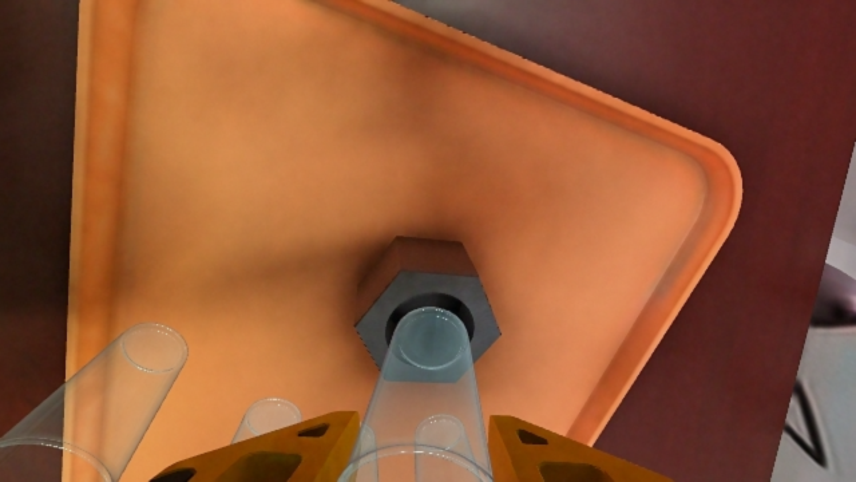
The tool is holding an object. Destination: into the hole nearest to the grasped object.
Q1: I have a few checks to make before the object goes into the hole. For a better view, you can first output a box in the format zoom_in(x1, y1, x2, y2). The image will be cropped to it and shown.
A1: zoom_in(220, 170, 530, 480)
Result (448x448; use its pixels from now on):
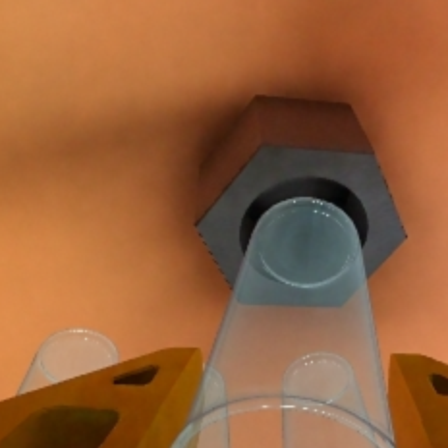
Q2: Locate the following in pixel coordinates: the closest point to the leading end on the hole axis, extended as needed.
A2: (306, 243)
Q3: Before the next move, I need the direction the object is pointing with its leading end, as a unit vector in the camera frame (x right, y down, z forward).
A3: [0.06, -0.35, 0.93]
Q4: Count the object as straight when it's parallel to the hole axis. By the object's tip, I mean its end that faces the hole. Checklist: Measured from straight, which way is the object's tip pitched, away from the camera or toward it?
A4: The tip is pitched 4° away from the camera.
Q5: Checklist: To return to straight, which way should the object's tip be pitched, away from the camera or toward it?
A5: The tip should be pitched 4° toward the camera.
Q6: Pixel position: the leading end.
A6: (305, 244)
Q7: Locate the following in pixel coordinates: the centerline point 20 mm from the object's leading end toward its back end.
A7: (300, 307)
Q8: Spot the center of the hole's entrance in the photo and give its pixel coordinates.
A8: (304, 233)
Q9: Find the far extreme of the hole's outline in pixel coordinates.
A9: (314, 283)
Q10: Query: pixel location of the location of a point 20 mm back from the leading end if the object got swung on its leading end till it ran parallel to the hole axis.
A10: (319, 310)
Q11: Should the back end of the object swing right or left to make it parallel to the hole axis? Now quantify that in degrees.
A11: 10 degrees right
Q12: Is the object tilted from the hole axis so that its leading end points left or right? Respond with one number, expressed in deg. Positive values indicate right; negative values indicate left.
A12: 10
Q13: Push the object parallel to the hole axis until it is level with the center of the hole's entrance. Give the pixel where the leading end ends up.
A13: (303, 233)
